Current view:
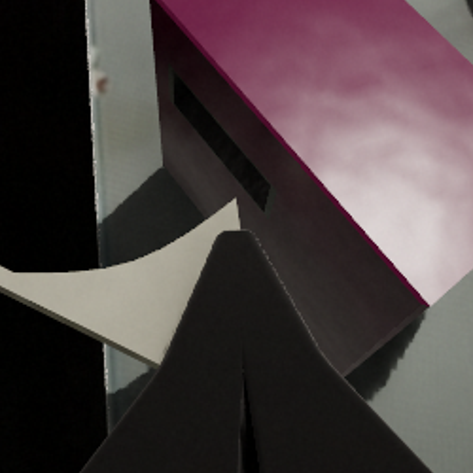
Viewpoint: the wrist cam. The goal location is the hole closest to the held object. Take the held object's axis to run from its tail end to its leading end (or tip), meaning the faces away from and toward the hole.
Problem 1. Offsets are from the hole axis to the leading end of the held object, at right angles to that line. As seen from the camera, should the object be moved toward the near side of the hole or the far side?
far
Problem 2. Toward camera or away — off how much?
7.8 mm toward the camera.
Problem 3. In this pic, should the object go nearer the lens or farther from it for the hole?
Farther
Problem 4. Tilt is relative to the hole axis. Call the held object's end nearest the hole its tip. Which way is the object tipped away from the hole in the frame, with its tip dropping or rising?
rising
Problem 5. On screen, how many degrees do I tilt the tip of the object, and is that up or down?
26°, down
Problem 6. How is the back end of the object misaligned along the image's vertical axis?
Tilted down
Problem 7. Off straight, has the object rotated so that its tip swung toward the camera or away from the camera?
Away from the camera
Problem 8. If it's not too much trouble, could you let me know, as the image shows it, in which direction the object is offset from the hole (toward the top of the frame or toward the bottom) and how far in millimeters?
Toward the bottom of the frame, 10.4 mm
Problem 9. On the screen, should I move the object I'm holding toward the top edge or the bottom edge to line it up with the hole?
top
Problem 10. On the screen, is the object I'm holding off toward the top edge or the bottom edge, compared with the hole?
bottom
